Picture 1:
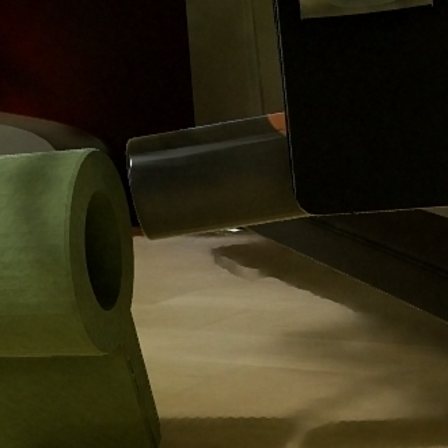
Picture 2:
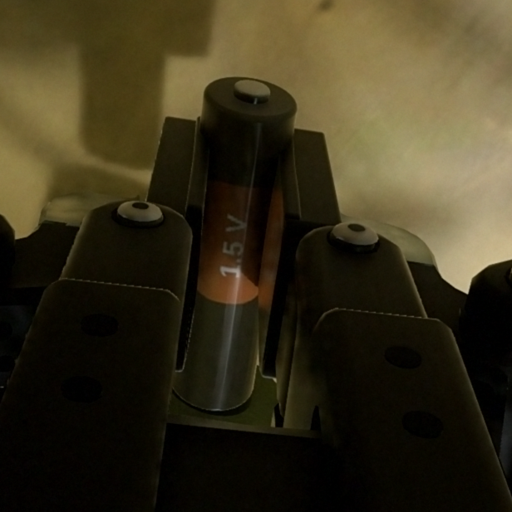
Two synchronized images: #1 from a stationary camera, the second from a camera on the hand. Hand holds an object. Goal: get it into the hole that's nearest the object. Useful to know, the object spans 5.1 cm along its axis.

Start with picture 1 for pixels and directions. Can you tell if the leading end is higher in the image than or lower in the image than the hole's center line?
Higher
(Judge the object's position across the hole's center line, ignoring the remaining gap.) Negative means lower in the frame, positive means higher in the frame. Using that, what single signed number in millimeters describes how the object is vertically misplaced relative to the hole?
+8 mm
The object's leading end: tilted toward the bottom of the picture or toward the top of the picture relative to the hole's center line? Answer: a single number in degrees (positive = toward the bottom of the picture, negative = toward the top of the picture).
7
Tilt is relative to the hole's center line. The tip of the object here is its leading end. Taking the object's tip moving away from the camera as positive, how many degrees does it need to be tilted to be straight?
8°
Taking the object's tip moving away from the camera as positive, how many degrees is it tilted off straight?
-8°
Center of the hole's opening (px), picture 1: (104, 249)
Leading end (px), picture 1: (133, 191)
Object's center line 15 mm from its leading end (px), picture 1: (241, 169)
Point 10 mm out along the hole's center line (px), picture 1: (174, 246)
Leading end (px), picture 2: (210, 384)
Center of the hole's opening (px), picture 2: (206, 384)
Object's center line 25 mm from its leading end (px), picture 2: (233, 250)
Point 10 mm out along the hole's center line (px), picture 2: (224, 333)
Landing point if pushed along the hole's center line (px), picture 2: (201, 410)
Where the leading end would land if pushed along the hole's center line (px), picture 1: (100, 193)
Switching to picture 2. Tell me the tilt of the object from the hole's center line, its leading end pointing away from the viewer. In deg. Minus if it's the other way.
8
